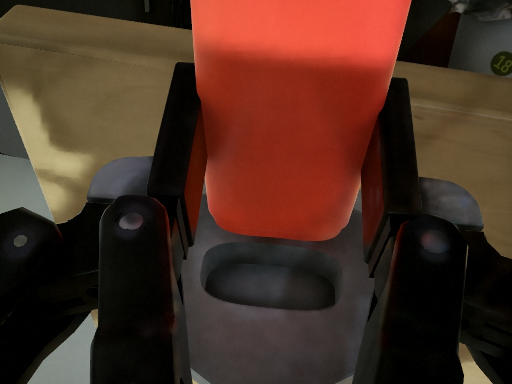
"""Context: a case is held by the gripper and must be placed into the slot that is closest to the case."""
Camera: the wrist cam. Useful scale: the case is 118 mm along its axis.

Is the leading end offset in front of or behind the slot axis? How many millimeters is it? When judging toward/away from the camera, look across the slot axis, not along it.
17.4 mm behind
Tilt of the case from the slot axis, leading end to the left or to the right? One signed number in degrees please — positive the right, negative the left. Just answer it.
0
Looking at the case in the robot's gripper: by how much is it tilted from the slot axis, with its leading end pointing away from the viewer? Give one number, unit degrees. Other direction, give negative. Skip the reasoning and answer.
-1
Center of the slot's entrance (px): [271, 275]
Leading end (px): [278, 213]
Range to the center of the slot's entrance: 16.1 cm
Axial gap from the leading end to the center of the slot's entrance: 7.7 mm
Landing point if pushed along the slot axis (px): [276, 224]
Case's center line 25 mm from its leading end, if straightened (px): [282, 168]
